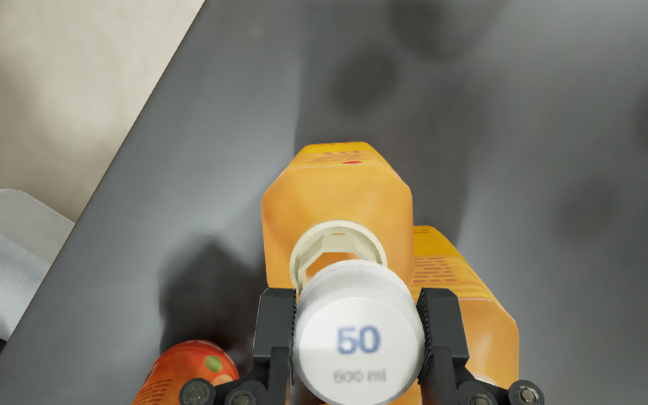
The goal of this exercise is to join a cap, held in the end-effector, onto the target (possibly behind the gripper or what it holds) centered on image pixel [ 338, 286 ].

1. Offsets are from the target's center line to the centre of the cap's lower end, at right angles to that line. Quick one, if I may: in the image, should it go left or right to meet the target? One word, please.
left

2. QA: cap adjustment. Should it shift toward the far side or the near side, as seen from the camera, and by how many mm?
Near side, 1.8 mm
